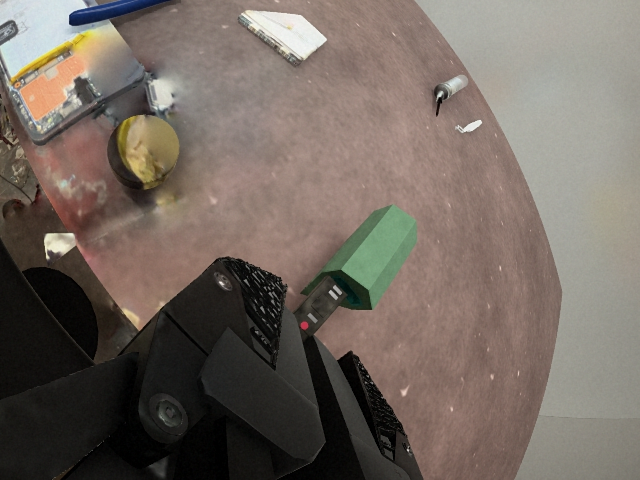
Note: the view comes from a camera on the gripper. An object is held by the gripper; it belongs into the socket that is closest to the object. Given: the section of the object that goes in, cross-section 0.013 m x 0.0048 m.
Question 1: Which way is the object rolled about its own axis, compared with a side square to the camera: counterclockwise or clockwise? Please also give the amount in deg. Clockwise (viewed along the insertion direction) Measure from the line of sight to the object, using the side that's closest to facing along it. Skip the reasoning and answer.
Clockwise, 16.2°
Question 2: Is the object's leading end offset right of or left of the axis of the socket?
Left
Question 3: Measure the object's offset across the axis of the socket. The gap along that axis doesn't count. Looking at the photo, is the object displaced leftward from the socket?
Yes
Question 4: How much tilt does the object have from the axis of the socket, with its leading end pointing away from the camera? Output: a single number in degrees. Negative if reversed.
-7.4
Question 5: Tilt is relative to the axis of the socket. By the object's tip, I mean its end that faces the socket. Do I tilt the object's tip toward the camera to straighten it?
No.
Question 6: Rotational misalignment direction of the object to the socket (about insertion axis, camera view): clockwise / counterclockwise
counterclockwise
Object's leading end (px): [337, 285]
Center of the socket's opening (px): [346, 291]
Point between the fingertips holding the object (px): [297, 332]
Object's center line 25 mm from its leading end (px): [300, 326]
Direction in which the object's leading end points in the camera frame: [0.64, -0.65, 0.41]
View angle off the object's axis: 69.9°
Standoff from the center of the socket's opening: 1.7 mm
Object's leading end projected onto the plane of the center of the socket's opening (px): [339, 282]
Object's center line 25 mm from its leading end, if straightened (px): [303, 326]
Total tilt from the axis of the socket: 7.8°
